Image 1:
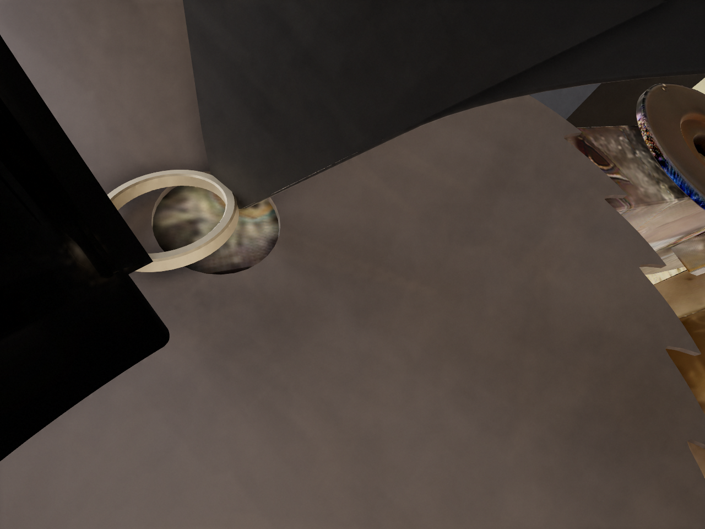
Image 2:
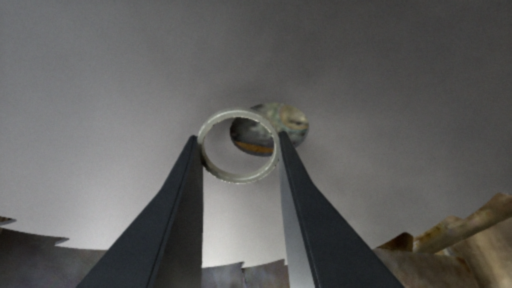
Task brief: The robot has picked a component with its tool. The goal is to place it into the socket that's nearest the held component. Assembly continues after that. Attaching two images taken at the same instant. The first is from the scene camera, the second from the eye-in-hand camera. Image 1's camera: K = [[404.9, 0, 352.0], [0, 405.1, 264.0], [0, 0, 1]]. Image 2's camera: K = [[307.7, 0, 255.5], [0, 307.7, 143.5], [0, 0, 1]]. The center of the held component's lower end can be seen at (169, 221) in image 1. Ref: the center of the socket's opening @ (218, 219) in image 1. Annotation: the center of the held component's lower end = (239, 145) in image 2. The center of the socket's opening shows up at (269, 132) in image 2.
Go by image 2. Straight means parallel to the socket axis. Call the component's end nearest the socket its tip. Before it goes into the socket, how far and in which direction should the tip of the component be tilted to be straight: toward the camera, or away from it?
20° toward the camera
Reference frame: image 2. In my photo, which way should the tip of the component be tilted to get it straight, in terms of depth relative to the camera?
Toward the camera
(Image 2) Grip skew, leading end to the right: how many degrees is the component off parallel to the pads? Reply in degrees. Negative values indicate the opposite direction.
0
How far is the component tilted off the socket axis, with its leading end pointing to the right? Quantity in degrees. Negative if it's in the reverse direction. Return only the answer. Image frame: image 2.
1
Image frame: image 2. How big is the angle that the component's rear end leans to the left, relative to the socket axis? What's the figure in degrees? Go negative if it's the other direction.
1
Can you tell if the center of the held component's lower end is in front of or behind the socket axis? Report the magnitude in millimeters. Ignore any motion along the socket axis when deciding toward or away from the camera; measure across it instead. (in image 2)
in front, 1.6 mm
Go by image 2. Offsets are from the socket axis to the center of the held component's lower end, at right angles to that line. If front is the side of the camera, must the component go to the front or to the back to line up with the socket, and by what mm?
To the back, 1.6 mm.
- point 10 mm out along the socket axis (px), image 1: (219, 195)
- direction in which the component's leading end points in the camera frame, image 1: [-0.03, 0.67, 0.74]
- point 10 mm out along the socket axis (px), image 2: (272, 152)
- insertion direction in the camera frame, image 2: [-0.06, -0.76, 0.64]
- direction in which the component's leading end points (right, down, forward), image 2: [-0.02, -0.50, 0.87]
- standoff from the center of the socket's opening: 6.6 mm
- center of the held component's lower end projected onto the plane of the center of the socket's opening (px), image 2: (238, 131)
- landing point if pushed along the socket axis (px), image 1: (171, 236)
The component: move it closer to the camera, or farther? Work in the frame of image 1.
Farther
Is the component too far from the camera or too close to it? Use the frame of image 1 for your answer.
Too close to the camera, by 4.4 mm.
